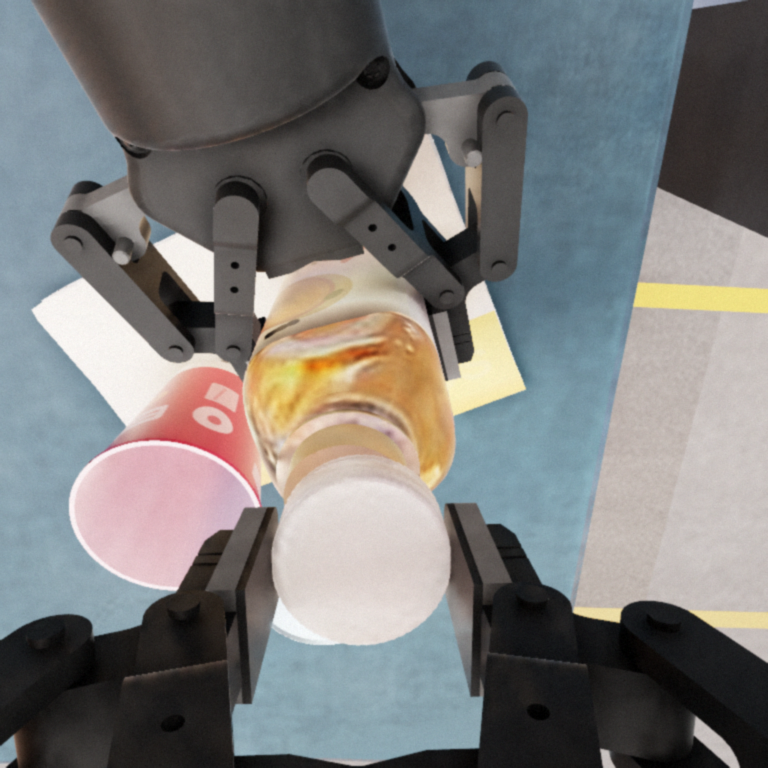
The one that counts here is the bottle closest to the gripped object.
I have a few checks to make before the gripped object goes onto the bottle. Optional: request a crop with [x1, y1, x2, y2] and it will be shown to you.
[180, 390, 460, 670]
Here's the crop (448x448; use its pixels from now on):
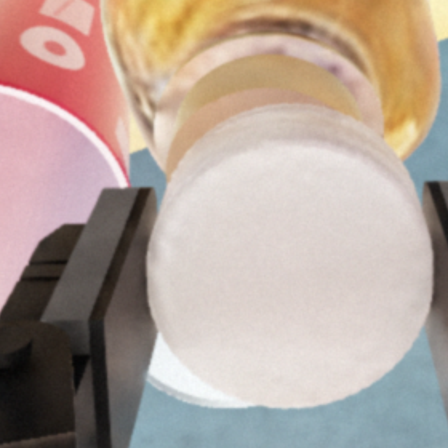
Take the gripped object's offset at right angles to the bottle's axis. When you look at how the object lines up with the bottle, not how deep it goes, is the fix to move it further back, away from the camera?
No
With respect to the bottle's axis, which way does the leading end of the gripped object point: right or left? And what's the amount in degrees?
0 deg
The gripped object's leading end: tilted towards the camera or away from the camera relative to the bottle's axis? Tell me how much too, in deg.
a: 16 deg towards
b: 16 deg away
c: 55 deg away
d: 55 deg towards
b
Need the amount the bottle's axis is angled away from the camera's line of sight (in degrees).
38
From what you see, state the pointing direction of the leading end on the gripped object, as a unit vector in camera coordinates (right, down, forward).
[-0.03, -0.20, 0.98]
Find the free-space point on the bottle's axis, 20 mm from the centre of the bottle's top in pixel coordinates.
[262, 265]
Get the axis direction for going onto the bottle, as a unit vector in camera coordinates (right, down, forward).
[-0.01, -0.46, 0.89]
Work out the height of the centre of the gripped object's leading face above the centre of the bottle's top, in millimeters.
10.1
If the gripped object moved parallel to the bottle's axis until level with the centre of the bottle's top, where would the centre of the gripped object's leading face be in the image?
[292, 184]
